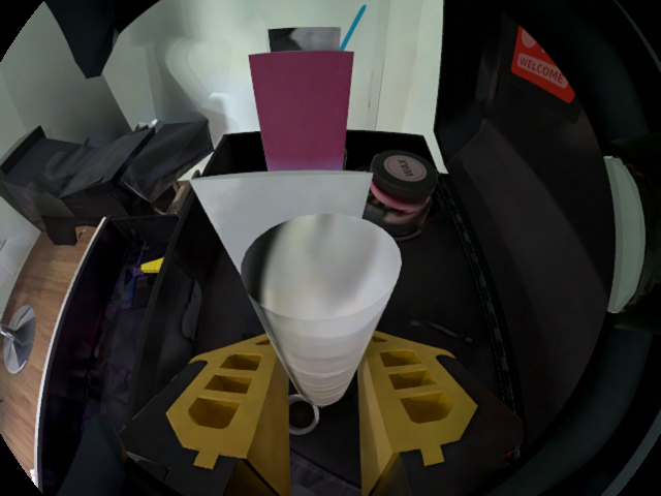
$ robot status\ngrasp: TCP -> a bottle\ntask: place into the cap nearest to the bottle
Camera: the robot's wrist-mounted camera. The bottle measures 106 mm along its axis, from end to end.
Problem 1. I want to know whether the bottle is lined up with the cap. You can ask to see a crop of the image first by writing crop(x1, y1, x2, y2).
crop(260, 320, 400, 460)
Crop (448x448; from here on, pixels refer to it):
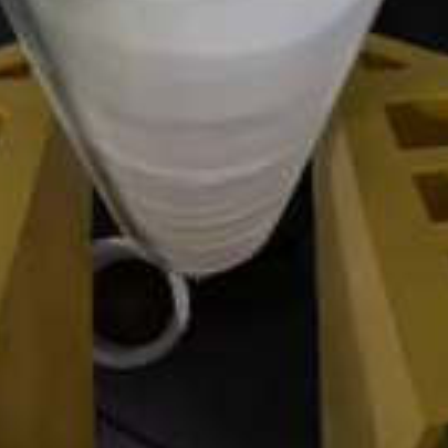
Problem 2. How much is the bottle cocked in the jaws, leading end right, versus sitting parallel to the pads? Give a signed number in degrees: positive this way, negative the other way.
-1.5
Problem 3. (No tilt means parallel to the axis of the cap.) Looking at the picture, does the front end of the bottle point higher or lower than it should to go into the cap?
lower
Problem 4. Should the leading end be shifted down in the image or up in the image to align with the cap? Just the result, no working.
down
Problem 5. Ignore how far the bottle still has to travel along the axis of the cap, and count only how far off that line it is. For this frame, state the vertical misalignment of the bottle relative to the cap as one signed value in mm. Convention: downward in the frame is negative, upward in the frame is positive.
+12.7 mm
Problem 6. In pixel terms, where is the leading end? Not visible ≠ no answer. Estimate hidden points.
(195,232)
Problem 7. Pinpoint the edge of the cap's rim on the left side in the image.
(64,299)
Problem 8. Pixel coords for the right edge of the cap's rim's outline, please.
(175,304)
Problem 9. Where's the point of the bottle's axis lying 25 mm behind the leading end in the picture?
(195,191)
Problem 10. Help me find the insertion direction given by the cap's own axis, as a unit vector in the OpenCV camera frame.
[-0.02, 0.60, 0.80]
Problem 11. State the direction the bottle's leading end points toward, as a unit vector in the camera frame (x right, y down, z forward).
[-0.03, 0.72, 0.70]
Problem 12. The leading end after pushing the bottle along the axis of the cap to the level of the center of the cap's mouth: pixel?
(195,234)
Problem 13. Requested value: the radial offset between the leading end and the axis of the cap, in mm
18.0
